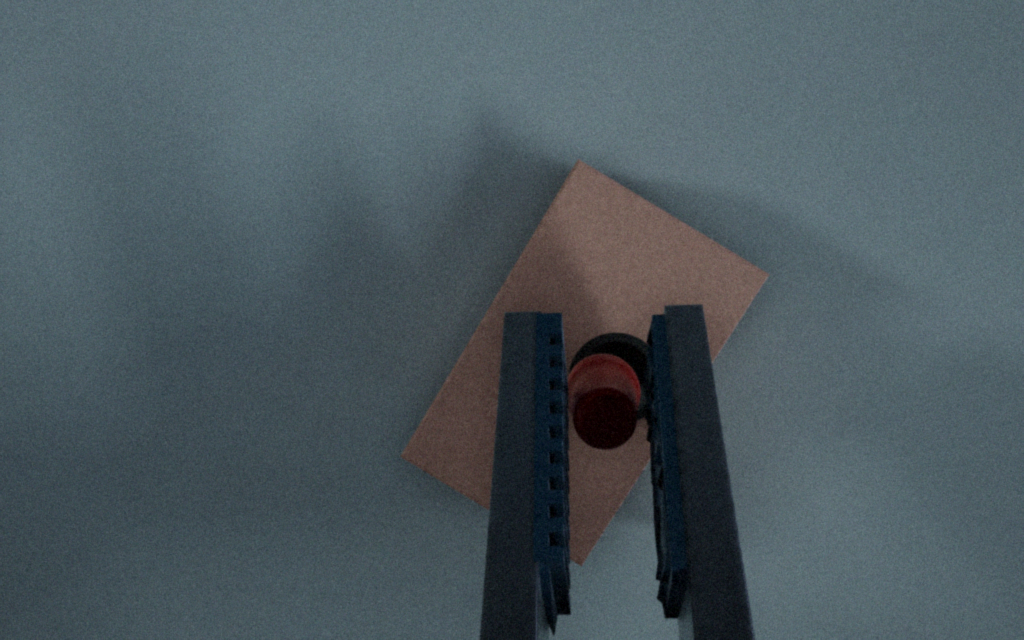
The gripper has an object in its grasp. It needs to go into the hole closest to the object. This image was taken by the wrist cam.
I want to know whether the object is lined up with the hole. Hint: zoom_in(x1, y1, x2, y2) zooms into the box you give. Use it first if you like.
zoom_in(510, 270, 690, 450)
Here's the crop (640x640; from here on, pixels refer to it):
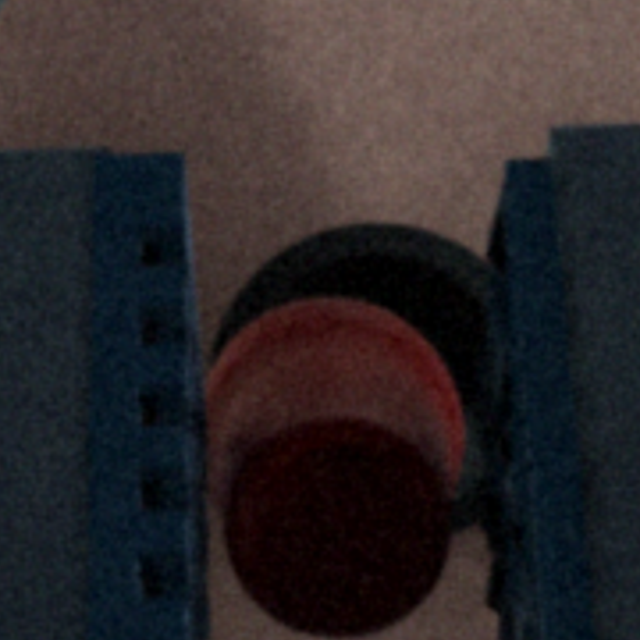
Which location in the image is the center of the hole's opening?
(376, 389)
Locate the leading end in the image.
(329, 425)
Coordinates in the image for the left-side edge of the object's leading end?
(199, 423)
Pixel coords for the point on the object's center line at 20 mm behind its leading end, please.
(334, 485)
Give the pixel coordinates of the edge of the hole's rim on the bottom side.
(374, 523)
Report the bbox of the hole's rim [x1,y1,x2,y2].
[239, 254, 514, 523]
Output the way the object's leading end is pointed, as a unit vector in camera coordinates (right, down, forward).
[0.09, -0.07, 0.99]
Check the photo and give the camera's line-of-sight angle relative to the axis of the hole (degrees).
10.5
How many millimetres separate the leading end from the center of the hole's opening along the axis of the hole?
Unclear when looking along the axis: probably 0 to 15 mm. A look from the side would settle it.
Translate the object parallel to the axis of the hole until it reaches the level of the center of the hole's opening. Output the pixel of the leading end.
(325, 399)
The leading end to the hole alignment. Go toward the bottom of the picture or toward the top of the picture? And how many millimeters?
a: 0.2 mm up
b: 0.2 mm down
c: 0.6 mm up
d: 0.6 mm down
c
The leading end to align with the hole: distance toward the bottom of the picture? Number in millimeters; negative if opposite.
-0.6
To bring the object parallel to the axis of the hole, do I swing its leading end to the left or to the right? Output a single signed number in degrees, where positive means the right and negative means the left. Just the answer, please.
-1.1
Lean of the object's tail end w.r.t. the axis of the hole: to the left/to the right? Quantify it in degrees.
1.1 degrees left
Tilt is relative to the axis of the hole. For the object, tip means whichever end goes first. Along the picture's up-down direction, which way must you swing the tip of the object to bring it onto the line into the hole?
Upward
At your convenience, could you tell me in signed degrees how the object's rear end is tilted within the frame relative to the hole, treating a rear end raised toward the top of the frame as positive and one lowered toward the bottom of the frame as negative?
+2.5°
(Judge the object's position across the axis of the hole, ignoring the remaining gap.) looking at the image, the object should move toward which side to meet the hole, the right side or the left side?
the right side
